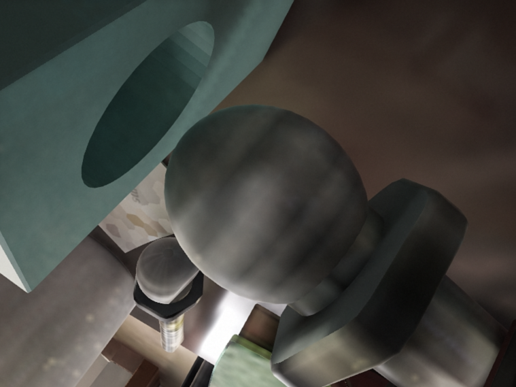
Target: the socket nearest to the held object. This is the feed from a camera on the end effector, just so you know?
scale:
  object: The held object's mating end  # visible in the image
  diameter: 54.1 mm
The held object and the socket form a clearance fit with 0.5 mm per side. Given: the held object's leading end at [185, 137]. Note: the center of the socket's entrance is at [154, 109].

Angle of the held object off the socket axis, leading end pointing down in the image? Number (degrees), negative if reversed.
-2
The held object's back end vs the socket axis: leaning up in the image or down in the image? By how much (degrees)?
Down, 2°
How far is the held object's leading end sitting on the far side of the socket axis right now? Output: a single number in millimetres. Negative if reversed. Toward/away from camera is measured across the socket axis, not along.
5.4
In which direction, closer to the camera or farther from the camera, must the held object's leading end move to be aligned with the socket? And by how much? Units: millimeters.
Closer, 5.4 mm
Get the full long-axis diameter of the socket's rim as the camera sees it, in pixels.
203 px
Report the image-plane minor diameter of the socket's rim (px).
64 px
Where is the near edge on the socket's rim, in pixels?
[122, 84]
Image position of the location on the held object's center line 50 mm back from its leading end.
[315, 244]
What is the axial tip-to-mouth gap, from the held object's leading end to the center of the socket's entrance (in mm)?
10.5 mm
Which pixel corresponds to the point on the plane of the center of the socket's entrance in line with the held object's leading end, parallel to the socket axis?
[156, 115]
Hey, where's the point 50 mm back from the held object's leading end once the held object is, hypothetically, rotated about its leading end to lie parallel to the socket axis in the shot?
[319, 239]
